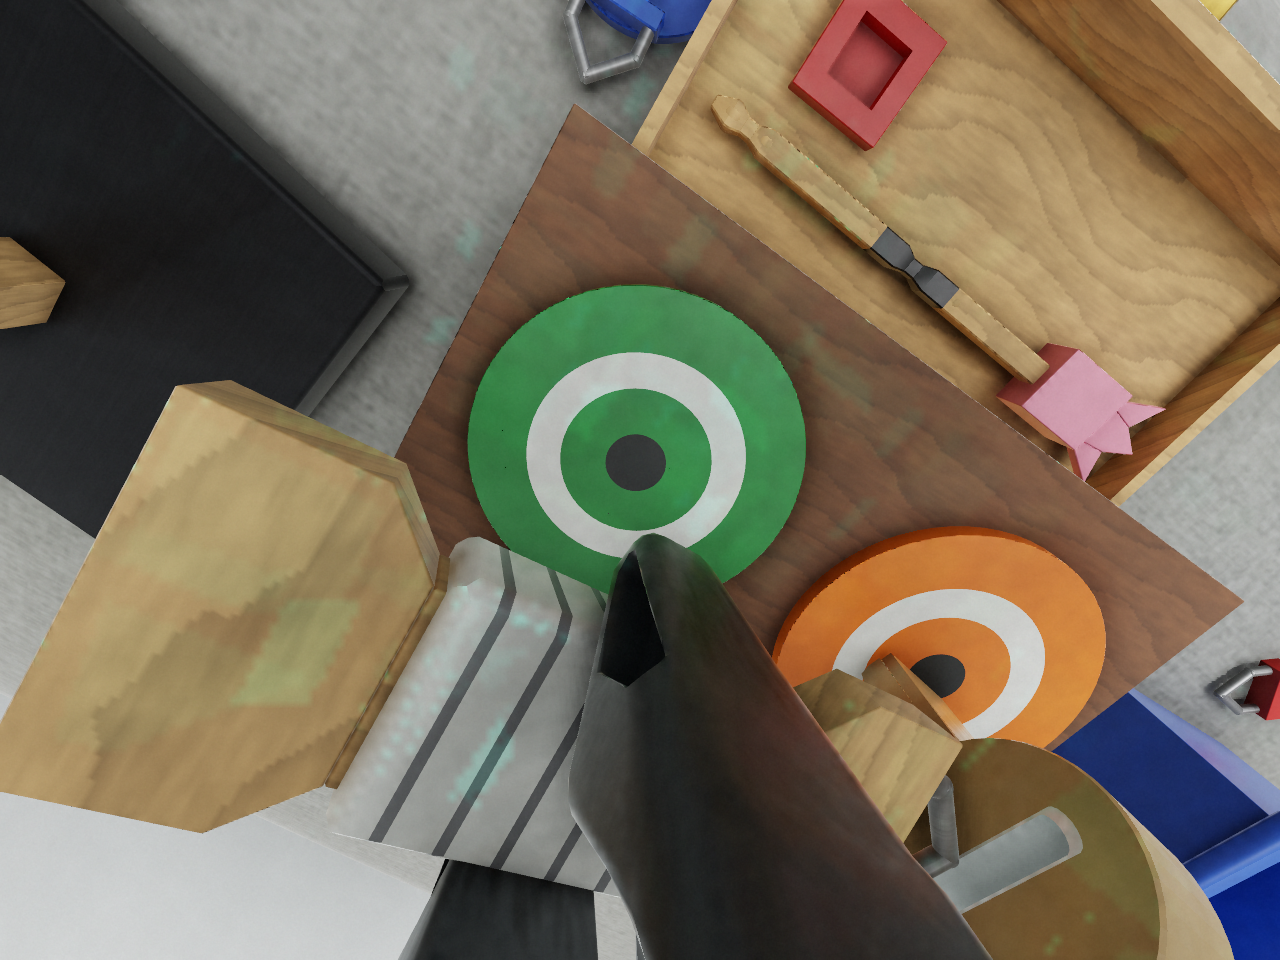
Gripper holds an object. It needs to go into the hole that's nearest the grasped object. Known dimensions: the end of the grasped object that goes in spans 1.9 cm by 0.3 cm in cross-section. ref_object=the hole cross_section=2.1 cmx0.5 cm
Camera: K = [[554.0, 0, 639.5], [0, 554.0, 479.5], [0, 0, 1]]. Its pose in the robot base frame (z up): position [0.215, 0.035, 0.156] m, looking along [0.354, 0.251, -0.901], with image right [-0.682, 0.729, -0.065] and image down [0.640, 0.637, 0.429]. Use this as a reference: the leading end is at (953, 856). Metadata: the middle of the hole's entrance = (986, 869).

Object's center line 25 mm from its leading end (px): (817, 809)
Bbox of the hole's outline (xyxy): [914, 815, 1069, 922]
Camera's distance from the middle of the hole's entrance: 9.7 cm
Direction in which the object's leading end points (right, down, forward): [0.82, 0.45, 0.35]
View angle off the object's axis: 33°
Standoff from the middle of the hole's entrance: 2.3 mm
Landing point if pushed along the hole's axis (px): (963, 864)
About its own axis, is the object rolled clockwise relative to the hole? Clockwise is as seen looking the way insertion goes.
No
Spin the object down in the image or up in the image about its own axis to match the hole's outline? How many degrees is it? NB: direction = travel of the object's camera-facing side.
19° down
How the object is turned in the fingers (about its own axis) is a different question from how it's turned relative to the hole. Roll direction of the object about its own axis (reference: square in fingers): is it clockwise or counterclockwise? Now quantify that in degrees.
18° counterclockwise
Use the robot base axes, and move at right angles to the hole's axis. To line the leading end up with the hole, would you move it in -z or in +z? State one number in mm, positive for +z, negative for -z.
1.6
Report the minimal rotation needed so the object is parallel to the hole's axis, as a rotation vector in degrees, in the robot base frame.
[10, 0, -9]
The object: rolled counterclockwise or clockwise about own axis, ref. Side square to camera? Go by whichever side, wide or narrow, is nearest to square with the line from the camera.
Clockwise
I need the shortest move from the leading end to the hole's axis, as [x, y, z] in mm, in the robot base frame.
[-2.5, 0.0, 1.6]
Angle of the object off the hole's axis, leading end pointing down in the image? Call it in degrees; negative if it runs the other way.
-13
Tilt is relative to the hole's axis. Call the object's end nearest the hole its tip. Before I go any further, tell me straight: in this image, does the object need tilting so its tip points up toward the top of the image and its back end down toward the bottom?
No
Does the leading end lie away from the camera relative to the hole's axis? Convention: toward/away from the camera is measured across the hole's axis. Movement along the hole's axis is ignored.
Yes
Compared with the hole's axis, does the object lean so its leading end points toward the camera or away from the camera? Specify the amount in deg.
4° away
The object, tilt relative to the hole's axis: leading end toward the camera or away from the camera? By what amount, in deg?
4° away
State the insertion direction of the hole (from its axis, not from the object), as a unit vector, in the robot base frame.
[0.00, 1.00, 0.00]
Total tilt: 13°
